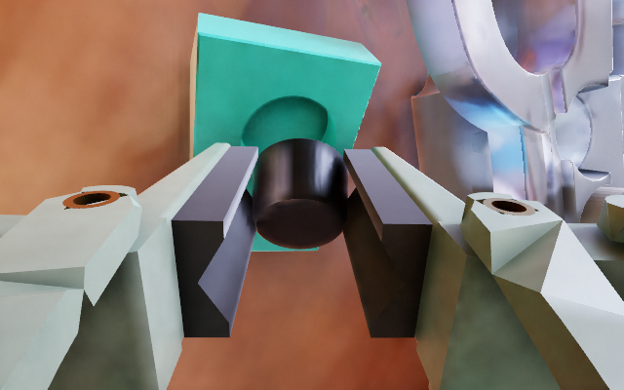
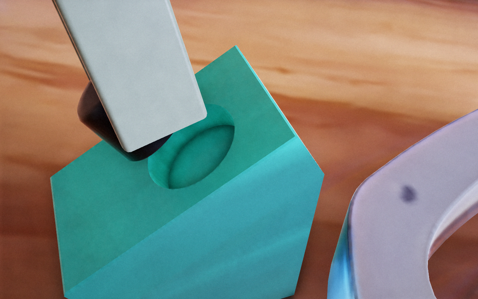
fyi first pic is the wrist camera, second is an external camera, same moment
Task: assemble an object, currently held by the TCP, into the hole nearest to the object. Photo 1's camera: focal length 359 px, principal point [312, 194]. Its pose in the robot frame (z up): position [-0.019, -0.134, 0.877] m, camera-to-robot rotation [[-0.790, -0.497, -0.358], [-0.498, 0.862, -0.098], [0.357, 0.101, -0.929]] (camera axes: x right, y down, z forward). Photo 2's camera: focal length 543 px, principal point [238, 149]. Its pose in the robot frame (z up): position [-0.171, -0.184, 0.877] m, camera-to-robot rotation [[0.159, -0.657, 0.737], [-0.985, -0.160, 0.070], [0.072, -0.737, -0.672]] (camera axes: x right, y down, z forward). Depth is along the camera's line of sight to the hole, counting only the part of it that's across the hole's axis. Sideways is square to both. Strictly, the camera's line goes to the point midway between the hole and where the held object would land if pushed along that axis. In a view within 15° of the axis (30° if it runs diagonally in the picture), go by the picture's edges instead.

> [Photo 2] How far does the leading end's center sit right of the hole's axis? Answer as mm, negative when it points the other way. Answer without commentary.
-2.0
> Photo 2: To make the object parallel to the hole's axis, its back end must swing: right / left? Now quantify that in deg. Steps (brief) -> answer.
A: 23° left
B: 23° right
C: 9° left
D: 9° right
Leading end at [157, 120]
10 mm back along its center line: [130, 101]
If it were straight, that would be at [136, 99]
The difference has a component of 5.7 px left
At about 3.56 px/mm, that's 5.7 / 3.56 = 1.6 mm
Its back end leans asin(1.6 / 10) = 9° that way, so its leading end points right
Final answer: D
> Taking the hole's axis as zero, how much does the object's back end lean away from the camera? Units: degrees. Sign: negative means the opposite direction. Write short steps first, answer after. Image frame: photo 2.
If it were straight, the object would be seen about 55° from end-on
It's seen about 67° from end-on
Its back end leans 67 - 55 = 12° farther from the camera, so its leading end points closer to the camera
Final answer: 12
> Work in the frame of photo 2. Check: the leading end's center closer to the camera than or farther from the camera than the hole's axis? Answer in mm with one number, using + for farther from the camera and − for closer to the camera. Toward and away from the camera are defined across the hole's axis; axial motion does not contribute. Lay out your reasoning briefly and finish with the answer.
Photo 2: leading end at [157, 120], hole at [189, 144]
Photo 1: leading end at [300, 173], hole at [289, 141]
Let g be the gap along the axis, d the offset away from photo 2's camera, and s the offset to the right in photo 2
s ≈ -2.0 mm
In photo 2 it looks 11.8 mm out along the axis: 0.77 g + 0.64 d = 11.8
In photo 1 it looks -0.1 mm across the axis (right is positive): -0.97 d + 0.23 s = -0.1
Solving: g = 15.6 mm, d = -0.4 mm
Final answer: -0.4
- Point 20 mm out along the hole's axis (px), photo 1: [302, 177]
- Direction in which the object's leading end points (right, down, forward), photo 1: [-0.02, -0.76, 0.65]
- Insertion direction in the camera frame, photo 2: [0.47, 0.55, 0.69]
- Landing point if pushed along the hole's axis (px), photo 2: [185, 149]
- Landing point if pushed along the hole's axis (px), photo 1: [291, 146]
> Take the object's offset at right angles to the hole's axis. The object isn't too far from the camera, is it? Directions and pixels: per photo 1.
Yes, it is.
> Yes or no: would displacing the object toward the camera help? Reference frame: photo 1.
Yes
